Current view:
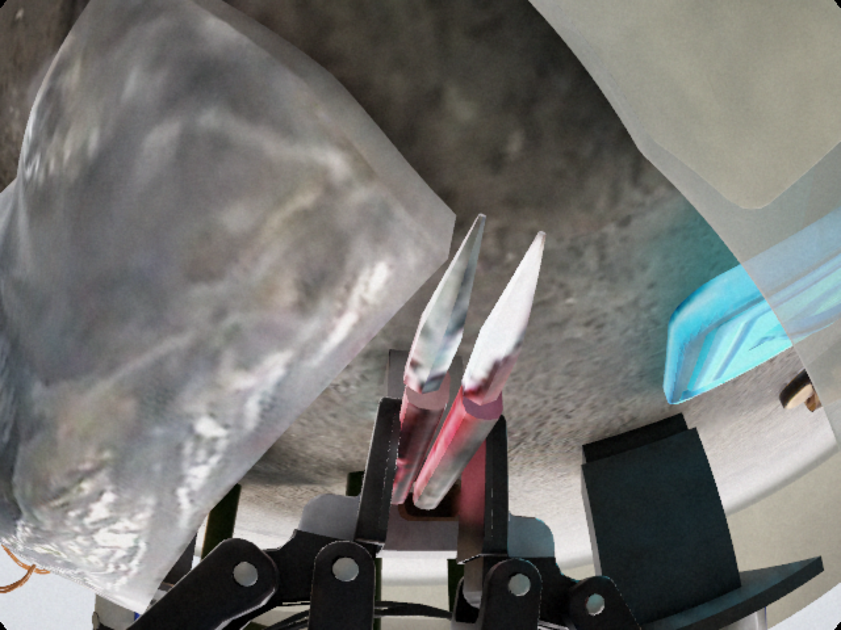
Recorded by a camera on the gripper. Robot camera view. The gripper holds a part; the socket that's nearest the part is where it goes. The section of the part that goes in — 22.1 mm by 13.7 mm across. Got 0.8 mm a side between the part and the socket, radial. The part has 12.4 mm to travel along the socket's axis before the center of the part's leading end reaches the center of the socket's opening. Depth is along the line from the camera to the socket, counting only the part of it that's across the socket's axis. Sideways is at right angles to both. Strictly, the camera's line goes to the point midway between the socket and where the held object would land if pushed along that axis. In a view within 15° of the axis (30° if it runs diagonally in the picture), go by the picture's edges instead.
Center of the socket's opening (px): [434, 499]
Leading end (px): [411, 490]
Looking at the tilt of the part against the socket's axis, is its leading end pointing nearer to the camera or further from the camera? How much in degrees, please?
4° nearer
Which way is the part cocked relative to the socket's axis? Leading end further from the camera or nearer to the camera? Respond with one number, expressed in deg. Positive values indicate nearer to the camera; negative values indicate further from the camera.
4
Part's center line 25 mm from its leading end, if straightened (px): [423, 468]
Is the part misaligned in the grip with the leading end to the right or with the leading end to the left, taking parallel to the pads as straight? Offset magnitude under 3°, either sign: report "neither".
neither
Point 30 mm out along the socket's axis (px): [453, 476]
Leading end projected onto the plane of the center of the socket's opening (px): [406, 498]
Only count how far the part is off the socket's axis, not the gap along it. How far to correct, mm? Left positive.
-9.4 mm
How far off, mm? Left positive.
9.4 mm
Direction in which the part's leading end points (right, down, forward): [-0.19, 0.75, 0.64]
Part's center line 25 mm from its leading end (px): [424, 462]
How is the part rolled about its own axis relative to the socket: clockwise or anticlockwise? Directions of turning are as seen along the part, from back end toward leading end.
Clockwise
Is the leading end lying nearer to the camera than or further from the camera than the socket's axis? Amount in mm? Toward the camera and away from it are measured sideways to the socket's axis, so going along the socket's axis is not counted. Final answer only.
6.4 mm nearer
